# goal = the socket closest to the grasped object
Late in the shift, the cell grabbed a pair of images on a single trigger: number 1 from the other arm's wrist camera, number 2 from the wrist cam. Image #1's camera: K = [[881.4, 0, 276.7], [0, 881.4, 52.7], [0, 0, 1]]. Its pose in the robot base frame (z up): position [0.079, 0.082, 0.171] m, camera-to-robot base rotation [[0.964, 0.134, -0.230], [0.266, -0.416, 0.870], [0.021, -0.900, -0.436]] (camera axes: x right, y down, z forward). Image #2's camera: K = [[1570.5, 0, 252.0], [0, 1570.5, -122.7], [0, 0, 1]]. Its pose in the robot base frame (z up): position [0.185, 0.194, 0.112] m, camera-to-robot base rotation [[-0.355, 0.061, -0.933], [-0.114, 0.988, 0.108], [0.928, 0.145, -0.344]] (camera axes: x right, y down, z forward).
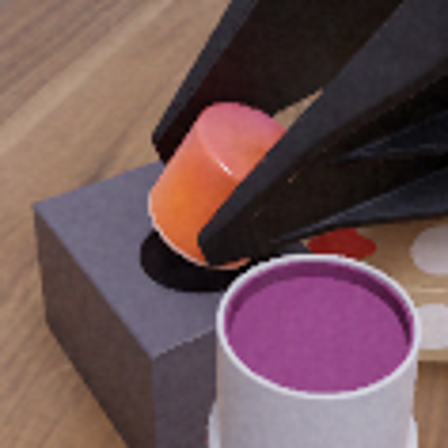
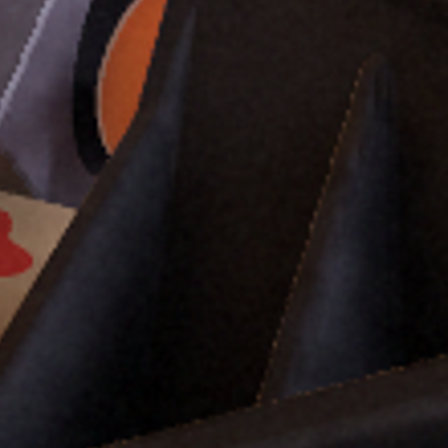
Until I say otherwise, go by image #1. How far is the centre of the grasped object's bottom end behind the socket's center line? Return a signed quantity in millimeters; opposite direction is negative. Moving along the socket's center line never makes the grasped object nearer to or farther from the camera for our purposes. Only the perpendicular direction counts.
1

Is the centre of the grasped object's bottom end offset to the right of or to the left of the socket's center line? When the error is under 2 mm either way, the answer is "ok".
ok

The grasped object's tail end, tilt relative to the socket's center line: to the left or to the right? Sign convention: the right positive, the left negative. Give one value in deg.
27.1

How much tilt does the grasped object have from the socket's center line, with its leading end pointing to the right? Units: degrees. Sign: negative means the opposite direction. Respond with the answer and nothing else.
-27.1

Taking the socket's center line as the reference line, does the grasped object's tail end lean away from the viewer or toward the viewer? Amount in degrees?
9.7° toward
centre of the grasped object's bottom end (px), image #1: [203, 220]
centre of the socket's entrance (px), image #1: [202, 251]
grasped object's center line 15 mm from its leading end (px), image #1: [233, 176]
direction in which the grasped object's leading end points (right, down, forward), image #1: [-0.49, 0.73, 0.48]
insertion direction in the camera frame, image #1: [-0.02, 0.90, 0.44]
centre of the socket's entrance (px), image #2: [130, 55]
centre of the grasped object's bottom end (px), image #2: [195, 76]
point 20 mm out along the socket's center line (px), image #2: [293, 88]
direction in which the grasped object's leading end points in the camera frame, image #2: [-0.64, -0.17, 0.75]
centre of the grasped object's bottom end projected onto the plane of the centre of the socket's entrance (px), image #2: [129, 63]
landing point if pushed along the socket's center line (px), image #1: [204, 249]
